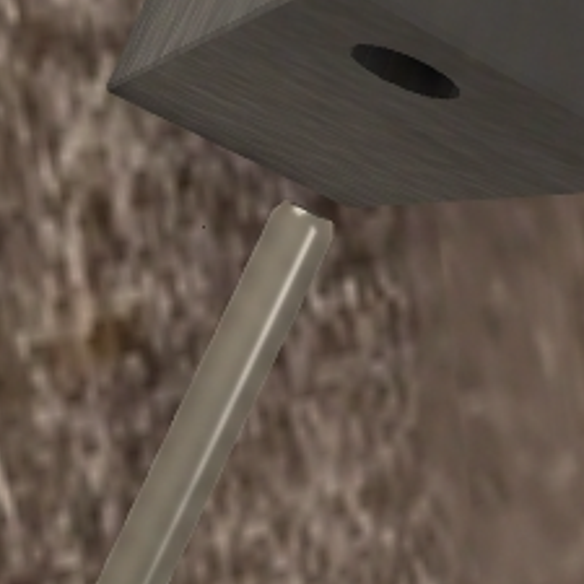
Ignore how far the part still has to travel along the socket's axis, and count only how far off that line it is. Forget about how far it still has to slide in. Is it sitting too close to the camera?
No
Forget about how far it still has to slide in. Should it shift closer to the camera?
Yes
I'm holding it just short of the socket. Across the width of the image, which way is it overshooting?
To the left.
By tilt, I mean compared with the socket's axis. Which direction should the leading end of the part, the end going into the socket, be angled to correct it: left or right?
left
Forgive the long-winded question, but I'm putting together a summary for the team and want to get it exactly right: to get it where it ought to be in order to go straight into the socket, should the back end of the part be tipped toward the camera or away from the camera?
Toward
